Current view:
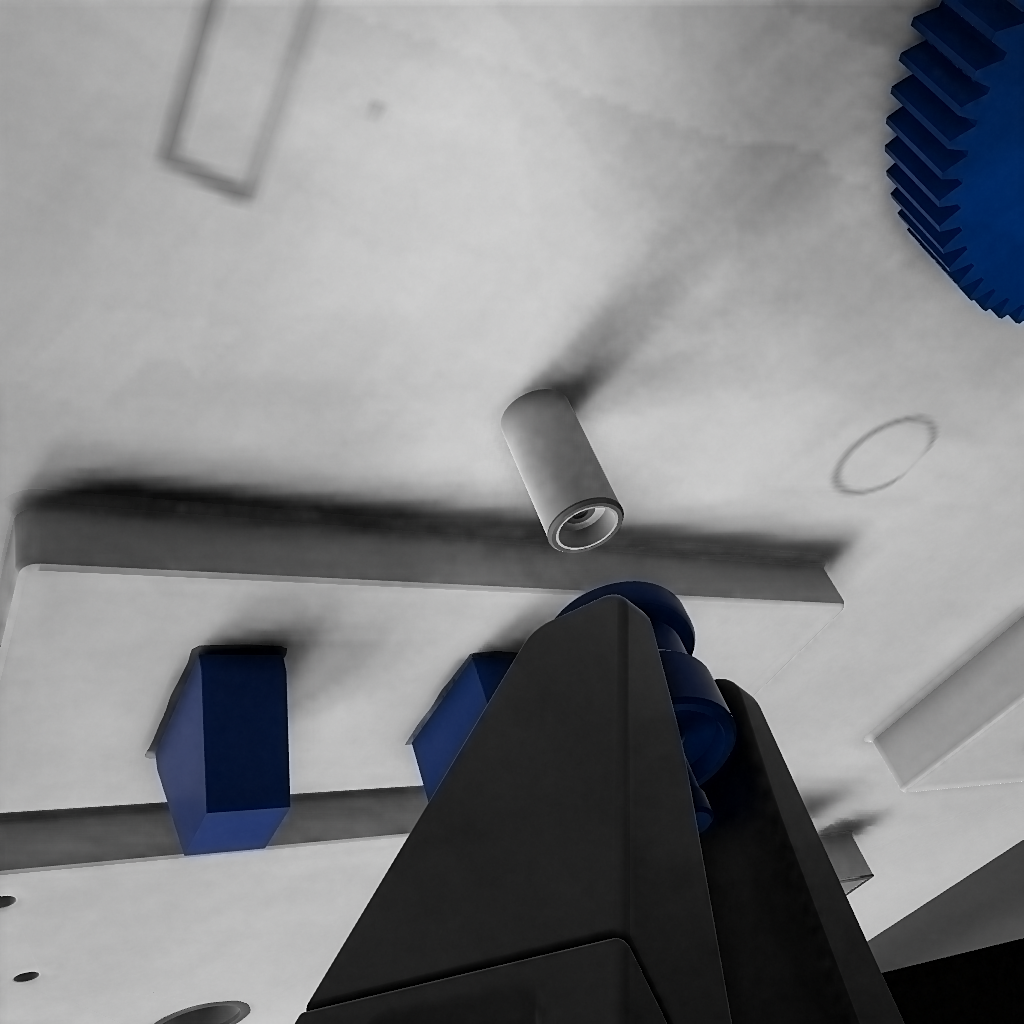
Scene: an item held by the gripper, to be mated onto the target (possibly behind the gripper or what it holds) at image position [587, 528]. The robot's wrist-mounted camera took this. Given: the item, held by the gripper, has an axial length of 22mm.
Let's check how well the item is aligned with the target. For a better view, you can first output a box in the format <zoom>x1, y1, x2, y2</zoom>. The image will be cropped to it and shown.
<zoom>450, 480, 710, 740</zoom>
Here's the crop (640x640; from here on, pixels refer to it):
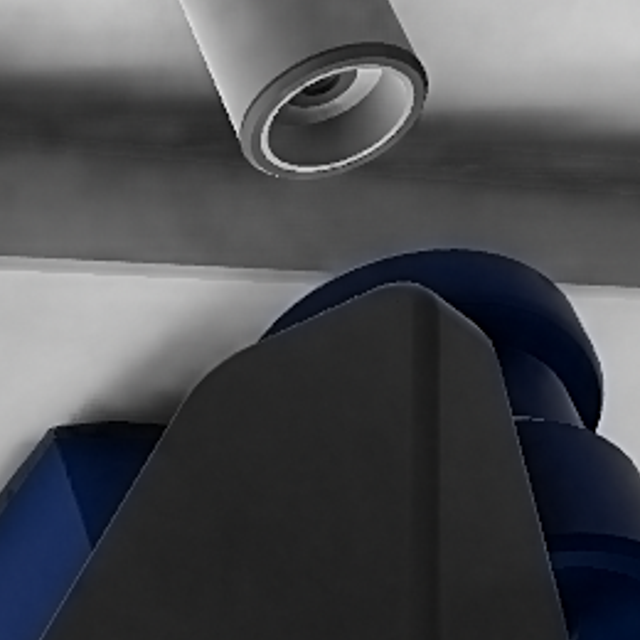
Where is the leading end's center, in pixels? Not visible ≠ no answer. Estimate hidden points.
(403, 382)
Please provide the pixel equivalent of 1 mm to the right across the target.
23.8
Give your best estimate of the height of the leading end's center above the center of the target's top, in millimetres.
12.6 mm
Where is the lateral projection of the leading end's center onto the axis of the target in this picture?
(448, 360)
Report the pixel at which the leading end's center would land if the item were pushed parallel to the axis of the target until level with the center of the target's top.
(295, 141)
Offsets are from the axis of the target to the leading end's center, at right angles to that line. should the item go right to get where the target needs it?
yes
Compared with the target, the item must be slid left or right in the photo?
Right
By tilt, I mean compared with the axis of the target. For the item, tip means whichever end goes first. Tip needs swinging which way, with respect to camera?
Toward the camera.
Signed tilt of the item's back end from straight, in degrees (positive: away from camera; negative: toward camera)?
-15°
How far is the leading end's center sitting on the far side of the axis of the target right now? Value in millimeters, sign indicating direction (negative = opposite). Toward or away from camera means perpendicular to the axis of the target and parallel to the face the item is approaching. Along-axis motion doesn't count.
+0.2
